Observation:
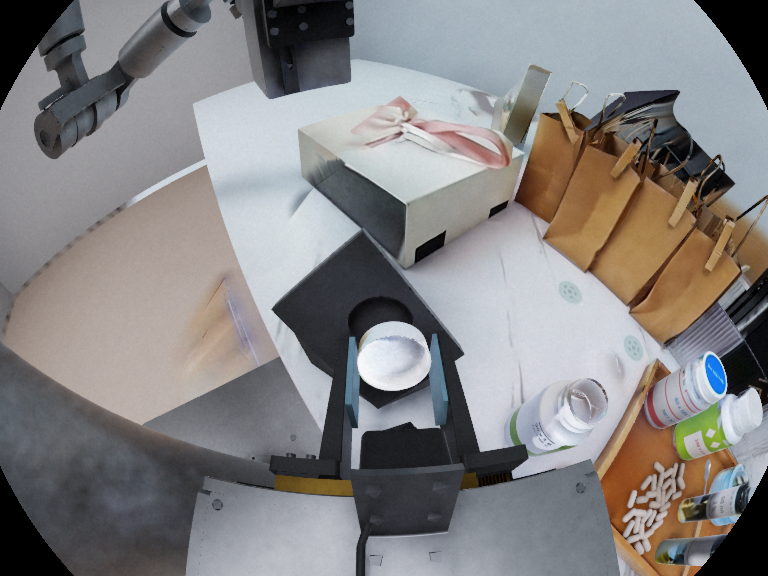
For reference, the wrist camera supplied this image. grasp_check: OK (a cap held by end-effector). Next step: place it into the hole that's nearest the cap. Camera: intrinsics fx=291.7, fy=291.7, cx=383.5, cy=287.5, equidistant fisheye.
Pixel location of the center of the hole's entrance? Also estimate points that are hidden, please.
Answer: (380, 327)

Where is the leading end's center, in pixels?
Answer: (392, 349)

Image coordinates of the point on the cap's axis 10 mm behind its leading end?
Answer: (393, 360)

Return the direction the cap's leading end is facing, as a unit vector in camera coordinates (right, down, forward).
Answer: [-0.02, -0.45, 0.89]

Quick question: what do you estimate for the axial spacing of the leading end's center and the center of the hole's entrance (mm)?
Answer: 14.6 mm

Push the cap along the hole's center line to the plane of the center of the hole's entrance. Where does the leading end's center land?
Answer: (391, 336)

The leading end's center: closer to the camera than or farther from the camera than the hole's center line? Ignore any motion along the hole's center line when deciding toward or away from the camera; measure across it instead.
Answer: farther

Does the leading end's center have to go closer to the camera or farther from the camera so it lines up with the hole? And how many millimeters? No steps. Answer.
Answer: closer, 6.2 mm

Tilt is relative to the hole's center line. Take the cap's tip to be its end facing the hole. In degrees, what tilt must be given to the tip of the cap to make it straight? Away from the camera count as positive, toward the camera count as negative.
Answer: +6°

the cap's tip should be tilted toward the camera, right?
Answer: no

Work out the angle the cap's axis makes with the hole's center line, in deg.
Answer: 6 deg
